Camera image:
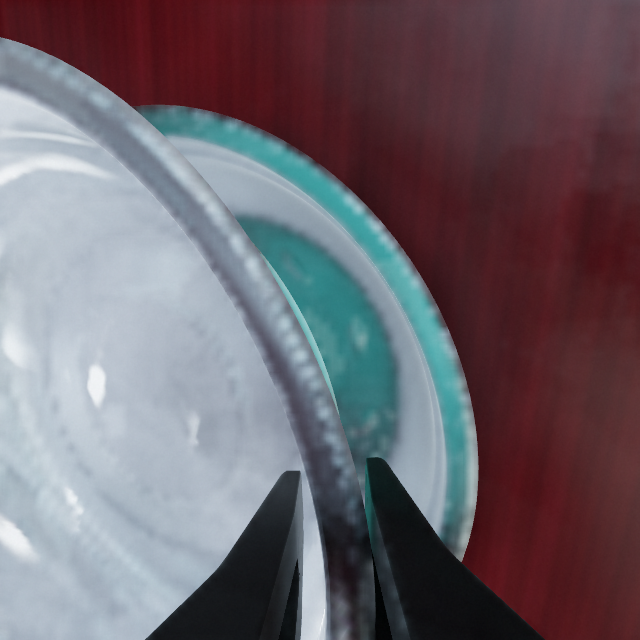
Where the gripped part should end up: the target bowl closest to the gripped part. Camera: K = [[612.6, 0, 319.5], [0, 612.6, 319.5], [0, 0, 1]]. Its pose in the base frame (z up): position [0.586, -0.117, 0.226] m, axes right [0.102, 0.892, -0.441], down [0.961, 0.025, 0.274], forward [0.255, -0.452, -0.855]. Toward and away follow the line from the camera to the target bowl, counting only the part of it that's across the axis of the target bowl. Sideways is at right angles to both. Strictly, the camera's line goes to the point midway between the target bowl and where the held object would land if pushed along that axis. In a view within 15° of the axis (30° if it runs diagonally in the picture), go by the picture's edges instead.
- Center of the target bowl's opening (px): (175, 421)
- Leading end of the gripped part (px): (157, 397)
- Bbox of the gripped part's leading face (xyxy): [36, 213, 316, 562]
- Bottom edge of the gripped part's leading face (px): (248, 559)
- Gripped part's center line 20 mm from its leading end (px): (101, 425)
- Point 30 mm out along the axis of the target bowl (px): (104, 467)
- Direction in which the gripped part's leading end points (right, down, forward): [0.49, -0.25, 0.83]
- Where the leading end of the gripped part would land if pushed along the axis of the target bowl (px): (187, 380)
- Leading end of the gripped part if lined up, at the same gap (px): (146, 440)

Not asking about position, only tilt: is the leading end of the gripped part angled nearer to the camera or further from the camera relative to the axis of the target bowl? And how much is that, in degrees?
2.3° nearer

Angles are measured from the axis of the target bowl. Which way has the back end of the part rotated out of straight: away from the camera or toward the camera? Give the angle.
Away from the camera, 2.3°

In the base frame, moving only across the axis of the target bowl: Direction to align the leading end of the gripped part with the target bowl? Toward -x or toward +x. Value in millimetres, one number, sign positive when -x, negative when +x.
-14

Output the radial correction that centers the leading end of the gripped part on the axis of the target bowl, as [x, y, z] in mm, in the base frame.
[14.1, -7.5, 0.0]

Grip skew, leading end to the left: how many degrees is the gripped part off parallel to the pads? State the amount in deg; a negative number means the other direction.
-28.4

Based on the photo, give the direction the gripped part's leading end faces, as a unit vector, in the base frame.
[0.02, 0.06, -1.00]

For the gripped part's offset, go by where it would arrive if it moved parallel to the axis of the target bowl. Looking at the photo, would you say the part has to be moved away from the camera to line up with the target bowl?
Yes
